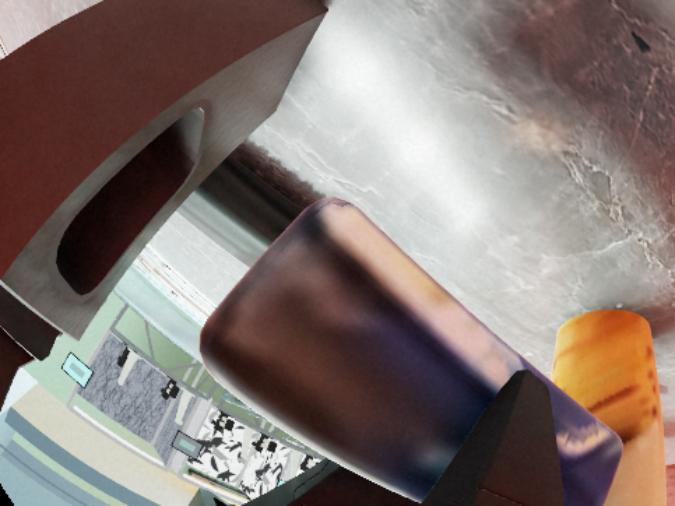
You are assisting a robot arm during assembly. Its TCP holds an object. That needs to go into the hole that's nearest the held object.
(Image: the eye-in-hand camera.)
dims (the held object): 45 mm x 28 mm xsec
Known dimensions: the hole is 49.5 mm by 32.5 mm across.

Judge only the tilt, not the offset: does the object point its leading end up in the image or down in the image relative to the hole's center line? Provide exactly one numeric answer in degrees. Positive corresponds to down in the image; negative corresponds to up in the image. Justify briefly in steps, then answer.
Leading end at (254, 264)
50 mm back along its center line: (427, 403)
If it were straight, that would be at (443, 376)
The difference has a component of 30.5 px down in the image
At about 4.06 px/mm, that's 30.5 / 4.06 = 7.5 mm
Its rear end leans asin(7.5 / 50) = 9° that way, so its leading end points up in the image
Answer: -9
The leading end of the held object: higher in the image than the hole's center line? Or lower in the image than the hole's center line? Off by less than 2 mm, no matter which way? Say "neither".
higher
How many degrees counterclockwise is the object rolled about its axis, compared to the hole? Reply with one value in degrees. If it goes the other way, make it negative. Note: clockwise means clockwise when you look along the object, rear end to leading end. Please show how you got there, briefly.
Across its leading end, its midline runs from (195, 334) to (311, 203)
Matched to the hole, that would run from (195, 333) to (306, 210)
So it's rolled about 13° counterclockwise
Answer: 13
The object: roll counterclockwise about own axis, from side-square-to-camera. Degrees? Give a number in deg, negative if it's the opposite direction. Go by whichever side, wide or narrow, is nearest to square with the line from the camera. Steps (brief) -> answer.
Across its leading end, its midline runs from (195, 334) to (311, 203)
Square to the camera, that would run from (197, 333) to (314, 199)
So it's rolled about 10° clockwise
Answer: -10
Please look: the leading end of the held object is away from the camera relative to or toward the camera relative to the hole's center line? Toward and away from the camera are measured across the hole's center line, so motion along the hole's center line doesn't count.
toward
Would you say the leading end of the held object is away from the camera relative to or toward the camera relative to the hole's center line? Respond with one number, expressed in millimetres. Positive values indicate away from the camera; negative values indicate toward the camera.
-7.8
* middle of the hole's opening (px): (136, 201)
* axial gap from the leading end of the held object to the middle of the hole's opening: 32.2 mm
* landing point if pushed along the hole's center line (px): (140, 172)
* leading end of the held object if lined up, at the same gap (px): (242, 286)
